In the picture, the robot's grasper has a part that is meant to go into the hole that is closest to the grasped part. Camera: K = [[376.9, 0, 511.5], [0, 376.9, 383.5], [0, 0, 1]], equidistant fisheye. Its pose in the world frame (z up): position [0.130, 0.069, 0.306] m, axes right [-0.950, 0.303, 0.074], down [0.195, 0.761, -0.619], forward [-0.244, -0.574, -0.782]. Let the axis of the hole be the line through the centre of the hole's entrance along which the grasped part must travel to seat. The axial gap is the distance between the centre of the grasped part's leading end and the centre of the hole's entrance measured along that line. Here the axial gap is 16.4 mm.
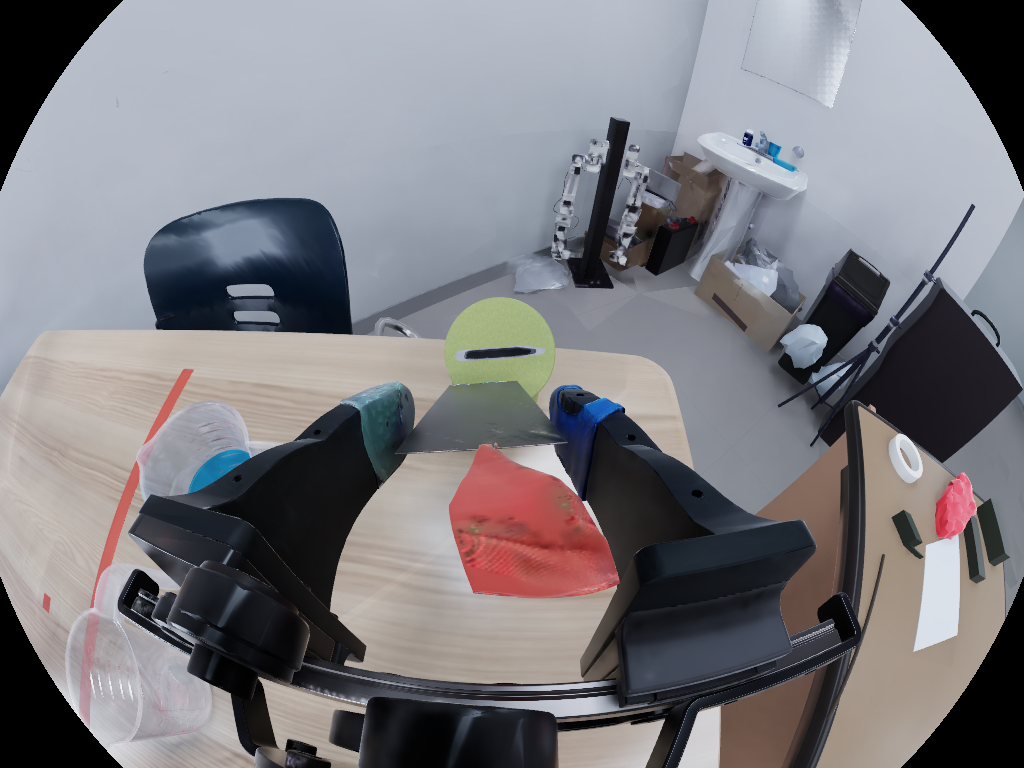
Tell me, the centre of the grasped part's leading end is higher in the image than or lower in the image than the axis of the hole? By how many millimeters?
lower, 19 mm
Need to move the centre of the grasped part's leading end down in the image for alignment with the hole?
no
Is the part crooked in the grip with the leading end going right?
no
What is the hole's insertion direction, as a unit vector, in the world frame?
[-0.19, -0.66, -0.73]
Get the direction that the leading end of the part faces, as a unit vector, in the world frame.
[-0.17, -0.68, -0.72]
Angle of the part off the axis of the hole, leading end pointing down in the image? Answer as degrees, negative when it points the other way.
-1
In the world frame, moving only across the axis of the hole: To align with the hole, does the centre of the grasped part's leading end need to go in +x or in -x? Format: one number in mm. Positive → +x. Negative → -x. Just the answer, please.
-15
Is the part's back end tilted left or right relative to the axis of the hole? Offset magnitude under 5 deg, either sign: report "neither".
neither
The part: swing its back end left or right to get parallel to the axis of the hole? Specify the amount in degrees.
left, 1 deg
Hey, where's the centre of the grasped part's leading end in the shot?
(483, 383)
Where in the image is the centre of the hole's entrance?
(500, 352)
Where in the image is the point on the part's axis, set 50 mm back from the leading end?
(484, 393)
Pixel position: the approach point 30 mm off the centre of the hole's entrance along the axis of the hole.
(502, 353)
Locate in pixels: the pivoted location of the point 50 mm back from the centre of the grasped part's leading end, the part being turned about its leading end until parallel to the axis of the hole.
(482, 391)
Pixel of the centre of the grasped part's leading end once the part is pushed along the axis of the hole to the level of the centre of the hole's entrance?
(483, 381)
